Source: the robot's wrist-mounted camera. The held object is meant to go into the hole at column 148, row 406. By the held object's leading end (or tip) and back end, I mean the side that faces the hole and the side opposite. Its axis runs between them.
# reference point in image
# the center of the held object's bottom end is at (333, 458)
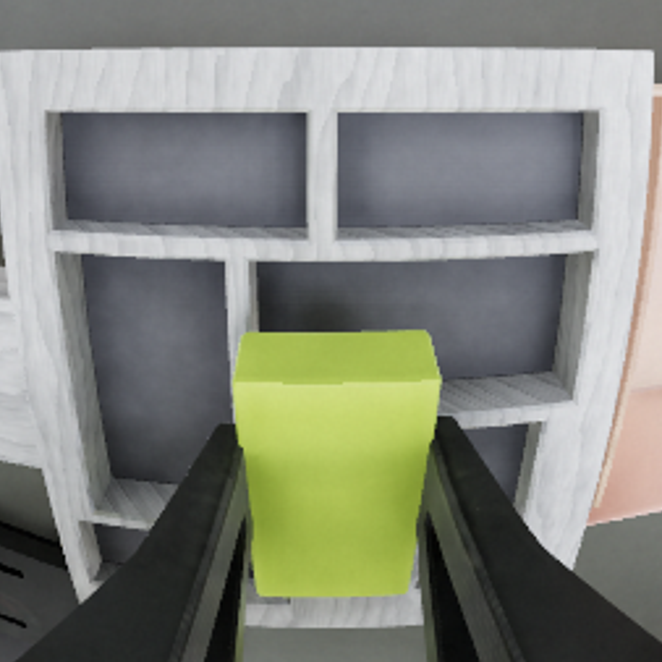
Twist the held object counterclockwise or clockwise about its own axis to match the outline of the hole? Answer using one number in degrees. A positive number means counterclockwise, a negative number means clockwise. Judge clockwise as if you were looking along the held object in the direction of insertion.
-1
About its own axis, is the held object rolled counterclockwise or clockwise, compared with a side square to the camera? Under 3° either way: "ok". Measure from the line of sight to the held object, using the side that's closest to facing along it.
ok
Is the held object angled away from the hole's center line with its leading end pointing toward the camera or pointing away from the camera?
Toward
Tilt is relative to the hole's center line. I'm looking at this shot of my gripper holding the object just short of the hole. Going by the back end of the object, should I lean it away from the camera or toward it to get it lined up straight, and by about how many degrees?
Toward the camera, 9°
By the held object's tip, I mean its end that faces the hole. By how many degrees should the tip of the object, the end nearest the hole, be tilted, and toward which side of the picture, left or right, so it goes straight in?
2° to the right
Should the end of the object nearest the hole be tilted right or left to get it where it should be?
right
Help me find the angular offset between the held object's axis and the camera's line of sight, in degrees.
47
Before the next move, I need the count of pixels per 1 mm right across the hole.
5.3
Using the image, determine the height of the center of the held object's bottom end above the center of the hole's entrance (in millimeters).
7
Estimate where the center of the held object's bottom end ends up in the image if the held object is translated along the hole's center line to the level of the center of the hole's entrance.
(333, 435)
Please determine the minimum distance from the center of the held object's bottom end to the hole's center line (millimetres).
35
